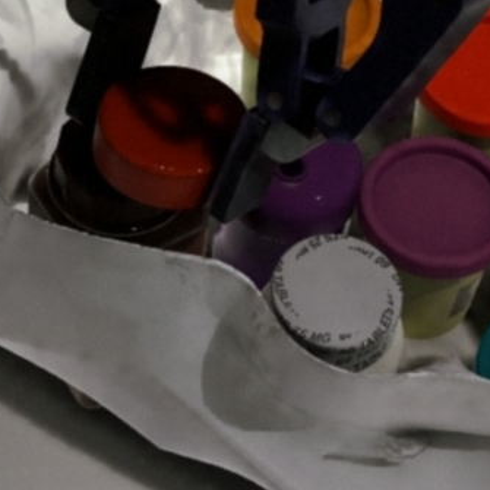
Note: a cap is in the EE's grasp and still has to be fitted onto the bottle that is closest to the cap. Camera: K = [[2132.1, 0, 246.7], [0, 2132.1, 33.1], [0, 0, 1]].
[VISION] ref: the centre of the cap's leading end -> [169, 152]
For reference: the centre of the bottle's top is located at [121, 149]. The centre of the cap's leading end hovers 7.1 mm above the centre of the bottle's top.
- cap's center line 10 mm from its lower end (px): [173, 127]
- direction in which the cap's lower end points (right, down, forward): [-0.14, 0.74, 0.66]

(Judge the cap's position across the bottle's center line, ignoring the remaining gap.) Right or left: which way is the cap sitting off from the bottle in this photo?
right

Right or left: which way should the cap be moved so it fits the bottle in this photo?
left

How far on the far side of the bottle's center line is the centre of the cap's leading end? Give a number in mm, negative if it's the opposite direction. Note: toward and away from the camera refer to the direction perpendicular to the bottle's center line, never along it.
-5

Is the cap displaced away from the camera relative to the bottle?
No

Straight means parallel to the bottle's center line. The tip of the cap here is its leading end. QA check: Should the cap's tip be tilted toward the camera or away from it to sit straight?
The tip should be tilted 9° away from the camera.

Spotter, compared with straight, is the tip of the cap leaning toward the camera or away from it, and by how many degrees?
Toward the camera, 9°

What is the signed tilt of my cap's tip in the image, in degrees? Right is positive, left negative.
-3°
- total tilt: 9 deg
